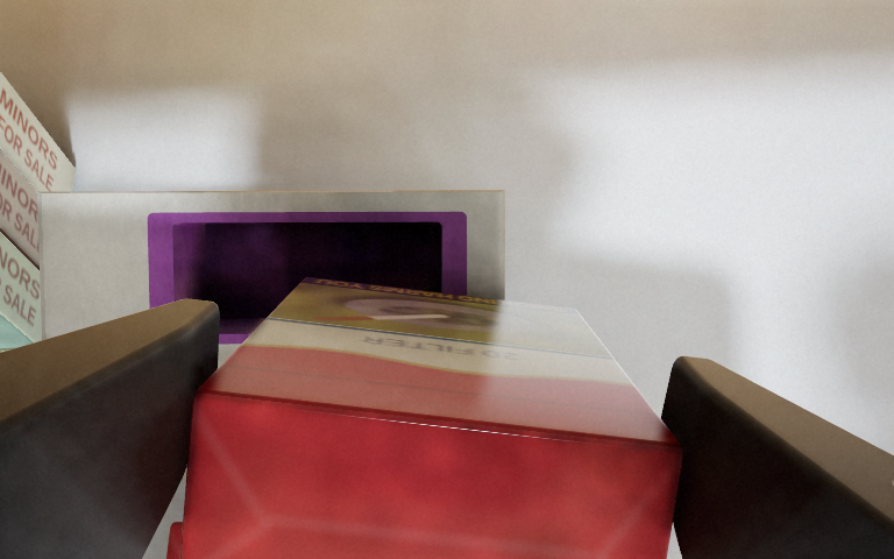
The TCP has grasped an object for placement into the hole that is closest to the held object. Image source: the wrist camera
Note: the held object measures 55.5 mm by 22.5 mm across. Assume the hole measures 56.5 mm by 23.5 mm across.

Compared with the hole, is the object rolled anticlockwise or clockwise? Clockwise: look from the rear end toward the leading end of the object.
Clockwise

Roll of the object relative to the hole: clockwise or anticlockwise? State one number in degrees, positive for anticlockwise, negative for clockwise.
-7.0

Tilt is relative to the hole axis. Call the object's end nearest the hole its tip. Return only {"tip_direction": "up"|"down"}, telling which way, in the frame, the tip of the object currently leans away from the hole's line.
{"tip_direction": "up"}

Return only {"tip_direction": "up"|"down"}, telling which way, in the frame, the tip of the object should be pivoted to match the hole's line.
{"tip_direction": "down"}

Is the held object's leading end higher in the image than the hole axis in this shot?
No

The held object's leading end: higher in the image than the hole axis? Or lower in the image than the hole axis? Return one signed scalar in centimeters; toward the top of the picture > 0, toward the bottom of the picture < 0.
-1.32
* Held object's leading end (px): (434, 346)
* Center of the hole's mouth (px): (308, 278)
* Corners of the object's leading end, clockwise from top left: (303, 275), (578, 307), (562, 415), (293, 384)
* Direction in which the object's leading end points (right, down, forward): [-0.01, -0.15, 0.99]

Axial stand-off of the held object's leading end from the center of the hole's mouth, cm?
Hard to tell from nearly end-on: roughly 0.00 to 1.90 cm. A look from the side would help.
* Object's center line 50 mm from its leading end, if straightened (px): (434, 393)
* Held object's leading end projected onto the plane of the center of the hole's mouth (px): (434, 340)
